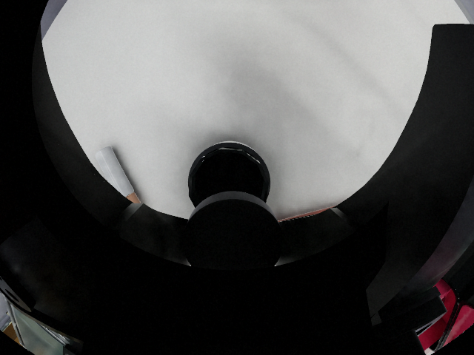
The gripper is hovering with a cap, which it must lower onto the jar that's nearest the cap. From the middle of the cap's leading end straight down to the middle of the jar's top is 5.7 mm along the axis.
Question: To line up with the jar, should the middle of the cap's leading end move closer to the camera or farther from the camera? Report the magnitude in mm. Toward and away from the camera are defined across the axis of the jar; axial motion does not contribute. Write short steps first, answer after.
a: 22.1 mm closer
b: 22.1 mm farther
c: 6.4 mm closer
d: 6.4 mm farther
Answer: Leading end at (232, 234), jar at (228, 189)
Gap along the axis ≈ 5.7 mm
Pushed straight on, it lands at (233, 229)
Its miss has a component of 39.3 px farther from the camera
Scale that way ≈ 1.78 px/mm
Offset = 39.3 / 1.78 = 22.1 mm
Answer: a

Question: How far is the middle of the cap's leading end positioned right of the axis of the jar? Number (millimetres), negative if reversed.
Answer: 4.3

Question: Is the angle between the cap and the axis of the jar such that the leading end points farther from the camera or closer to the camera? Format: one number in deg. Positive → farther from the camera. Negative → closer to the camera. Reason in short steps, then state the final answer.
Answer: If it were straight, the cap would be seen about 28° from end-on
It's seen about 29° from end-on
Its tail end leans 29 - 28 = 1° farther from the camera, so its leading end points closer to the camera
Answer: -1
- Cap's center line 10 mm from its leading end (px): (232, 244)
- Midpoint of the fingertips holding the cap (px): (232, 219)
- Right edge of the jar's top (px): (268, 193)
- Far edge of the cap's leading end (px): (229, 270)
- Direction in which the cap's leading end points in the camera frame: [-0.02, -0.23, 0.97]
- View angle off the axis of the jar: 16°
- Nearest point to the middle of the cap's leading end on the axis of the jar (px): (227, 193)
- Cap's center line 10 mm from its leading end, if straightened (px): (232, 244)
